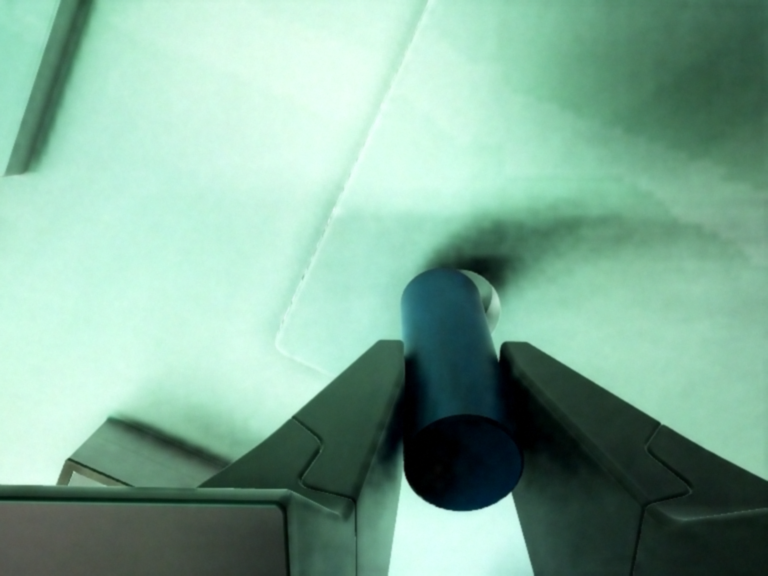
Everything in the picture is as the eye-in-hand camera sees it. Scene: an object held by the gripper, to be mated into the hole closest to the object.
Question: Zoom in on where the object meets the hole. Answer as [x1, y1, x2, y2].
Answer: [240, 190, 610, 560]
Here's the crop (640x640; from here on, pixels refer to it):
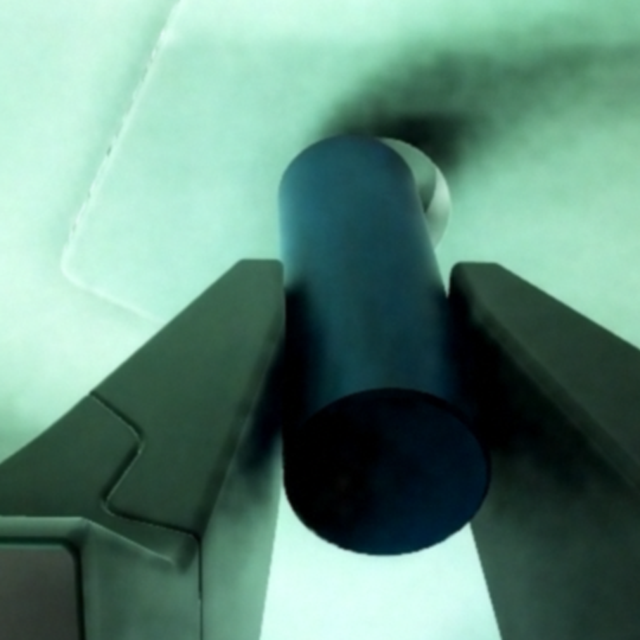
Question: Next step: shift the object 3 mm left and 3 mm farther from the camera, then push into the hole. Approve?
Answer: Not yet. That move goes the wrong way. Swing the object's rear end 10 degrees closer to the camera, pivoting on its leading end. Shift the object 3 mm right and 3 mm farther from the camera. Then slide it straight in.
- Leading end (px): (347, 197)
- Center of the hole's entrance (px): (376, 208)
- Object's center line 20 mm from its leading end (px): (359, 286)
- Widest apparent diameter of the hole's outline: 146 px
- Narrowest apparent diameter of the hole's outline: 137 px
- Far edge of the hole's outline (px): (387, 276)
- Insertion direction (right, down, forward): [0.04, -0.25, 0.97]
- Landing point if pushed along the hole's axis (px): (345, 188)
